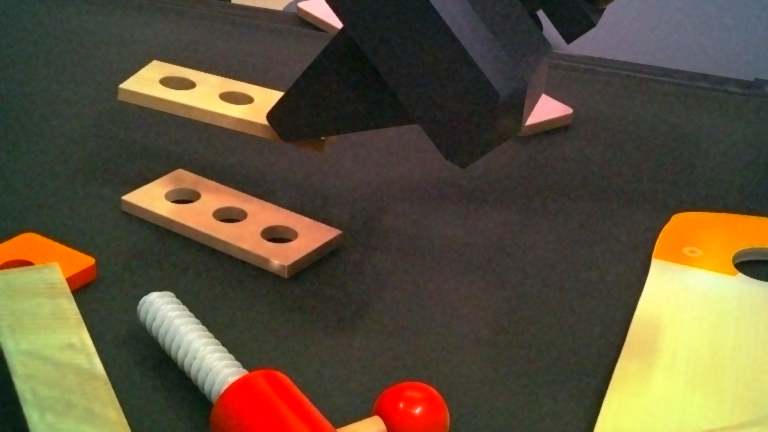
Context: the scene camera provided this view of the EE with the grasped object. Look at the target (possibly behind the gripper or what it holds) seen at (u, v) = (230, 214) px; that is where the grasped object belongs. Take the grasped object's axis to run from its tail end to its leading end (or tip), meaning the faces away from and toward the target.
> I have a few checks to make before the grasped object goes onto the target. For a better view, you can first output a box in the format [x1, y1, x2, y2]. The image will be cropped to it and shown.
[40, 0, 410, 370]
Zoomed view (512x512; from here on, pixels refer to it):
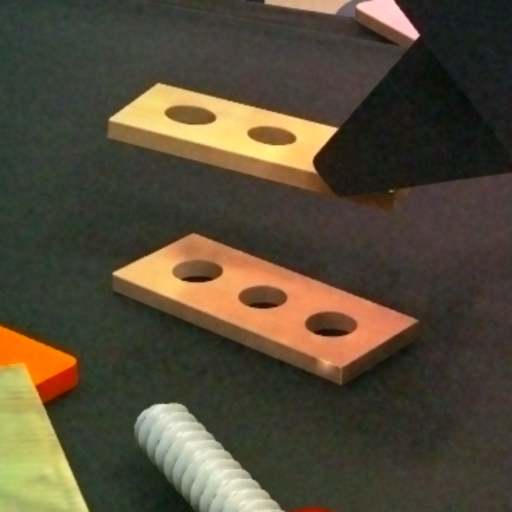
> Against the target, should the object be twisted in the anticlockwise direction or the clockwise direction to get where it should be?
clockwise
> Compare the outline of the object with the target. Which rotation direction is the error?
Counterclockwise
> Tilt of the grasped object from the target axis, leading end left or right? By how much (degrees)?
Left, 6.0 deg
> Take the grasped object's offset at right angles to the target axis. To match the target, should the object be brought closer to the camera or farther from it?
Closer
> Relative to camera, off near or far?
Far
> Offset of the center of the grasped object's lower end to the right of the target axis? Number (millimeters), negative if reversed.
1.0
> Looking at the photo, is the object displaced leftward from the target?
No
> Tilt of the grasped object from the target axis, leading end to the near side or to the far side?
Near side
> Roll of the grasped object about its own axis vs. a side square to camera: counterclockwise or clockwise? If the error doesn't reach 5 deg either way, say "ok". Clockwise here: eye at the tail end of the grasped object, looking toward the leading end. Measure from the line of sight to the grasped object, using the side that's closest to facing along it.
Clockwise
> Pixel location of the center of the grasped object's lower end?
(269, 154)
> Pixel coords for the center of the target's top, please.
(263, 296)
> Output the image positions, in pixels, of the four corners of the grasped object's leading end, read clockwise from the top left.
(105, 138), (156, 101), (428, 170), (391, 212)
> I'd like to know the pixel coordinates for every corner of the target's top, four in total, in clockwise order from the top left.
(108, 273), (193, 231), (422, 320), (342, 368)
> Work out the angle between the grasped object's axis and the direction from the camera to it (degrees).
67.7 deg
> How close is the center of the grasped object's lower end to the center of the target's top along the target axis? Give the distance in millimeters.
30.4 mm
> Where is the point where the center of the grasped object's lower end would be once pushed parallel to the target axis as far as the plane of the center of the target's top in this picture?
(268, 269)
